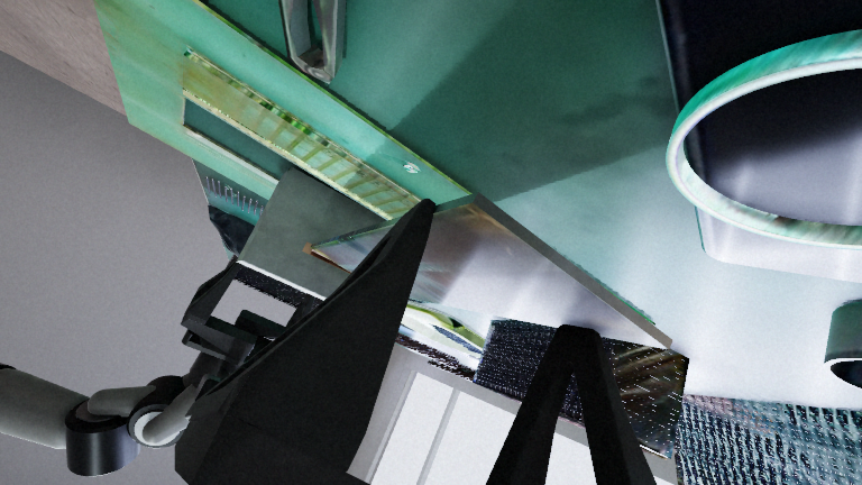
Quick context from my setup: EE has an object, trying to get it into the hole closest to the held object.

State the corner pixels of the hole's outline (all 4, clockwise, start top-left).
(314, 246), (392, 284), (389, 292), (310, 253)
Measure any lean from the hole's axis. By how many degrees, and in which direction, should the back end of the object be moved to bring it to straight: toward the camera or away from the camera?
5°, away from the camera
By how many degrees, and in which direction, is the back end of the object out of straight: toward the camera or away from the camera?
5°, toward the camera
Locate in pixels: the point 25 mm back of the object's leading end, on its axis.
(356, 269)
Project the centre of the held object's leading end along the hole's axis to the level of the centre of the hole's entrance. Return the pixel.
(346, 269)
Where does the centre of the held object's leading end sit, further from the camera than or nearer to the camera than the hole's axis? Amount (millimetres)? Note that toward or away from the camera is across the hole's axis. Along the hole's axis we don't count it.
5.8 mm nearer
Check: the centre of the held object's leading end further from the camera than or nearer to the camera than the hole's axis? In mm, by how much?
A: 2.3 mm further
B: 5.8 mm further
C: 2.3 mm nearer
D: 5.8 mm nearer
D
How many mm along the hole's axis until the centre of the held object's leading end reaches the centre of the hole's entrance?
Can't tell exactly from this far: roughly 0 to 28 mm. A closer look would settle it.
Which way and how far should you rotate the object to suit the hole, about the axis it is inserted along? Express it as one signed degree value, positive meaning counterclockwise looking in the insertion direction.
+7°
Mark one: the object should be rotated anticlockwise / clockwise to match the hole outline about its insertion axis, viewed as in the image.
anticlockwise
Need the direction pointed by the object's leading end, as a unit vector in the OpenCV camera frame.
[-0.38, 0.05, 0.92]
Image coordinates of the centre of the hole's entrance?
(353, 269)
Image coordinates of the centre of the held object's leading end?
(349, 269)
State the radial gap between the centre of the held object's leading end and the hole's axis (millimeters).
5.8
